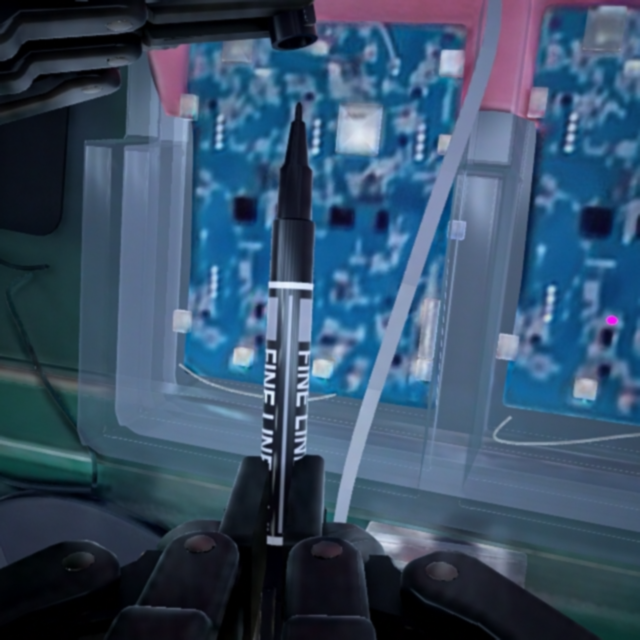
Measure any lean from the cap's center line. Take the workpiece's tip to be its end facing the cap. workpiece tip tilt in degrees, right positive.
12
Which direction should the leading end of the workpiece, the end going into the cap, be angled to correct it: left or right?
left
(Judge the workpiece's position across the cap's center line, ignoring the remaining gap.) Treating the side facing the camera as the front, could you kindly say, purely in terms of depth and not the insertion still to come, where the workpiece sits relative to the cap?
In front of it
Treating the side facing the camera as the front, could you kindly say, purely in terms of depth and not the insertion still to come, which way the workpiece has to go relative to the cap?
Toward the back
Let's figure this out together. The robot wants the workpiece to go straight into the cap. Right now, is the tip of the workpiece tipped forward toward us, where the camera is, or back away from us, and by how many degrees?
Back away from us, 4 degrees.
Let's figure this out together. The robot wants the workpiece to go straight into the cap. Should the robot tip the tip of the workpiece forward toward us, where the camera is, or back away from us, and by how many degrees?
Forward toward us, 4 degrees.
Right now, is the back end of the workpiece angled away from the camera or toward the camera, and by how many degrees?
Toward the camera, 4 degrees
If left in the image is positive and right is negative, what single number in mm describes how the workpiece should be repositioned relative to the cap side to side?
-1 mm
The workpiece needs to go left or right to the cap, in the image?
Right
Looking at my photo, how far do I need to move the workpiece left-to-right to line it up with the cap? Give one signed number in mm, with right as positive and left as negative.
+1 mm
